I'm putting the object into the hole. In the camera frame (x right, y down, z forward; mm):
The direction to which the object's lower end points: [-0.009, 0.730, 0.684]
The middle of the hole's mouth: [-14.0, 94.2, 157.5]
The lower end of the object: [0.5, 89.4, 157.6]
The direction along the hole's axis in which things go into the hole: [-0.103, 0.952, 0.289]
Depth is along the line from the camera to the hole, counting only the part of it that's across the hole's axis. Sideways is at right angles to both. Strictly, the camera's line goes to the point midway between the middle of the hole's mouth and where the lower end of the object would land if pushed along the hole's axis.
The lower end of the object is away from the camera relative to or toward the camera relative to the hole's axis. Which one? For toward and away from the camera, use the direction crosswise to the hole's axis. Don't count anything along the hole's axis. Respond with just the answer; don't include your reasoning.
away
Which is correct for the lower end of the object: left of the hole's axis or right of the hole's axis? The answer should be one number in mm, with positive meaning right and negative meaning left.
13.9
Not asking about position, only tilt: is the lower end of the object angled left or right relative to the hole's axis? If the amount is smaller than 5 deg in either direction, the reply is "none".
none
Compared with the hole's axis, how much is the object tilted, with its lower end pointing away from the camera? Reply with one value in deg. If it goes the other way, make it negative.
27
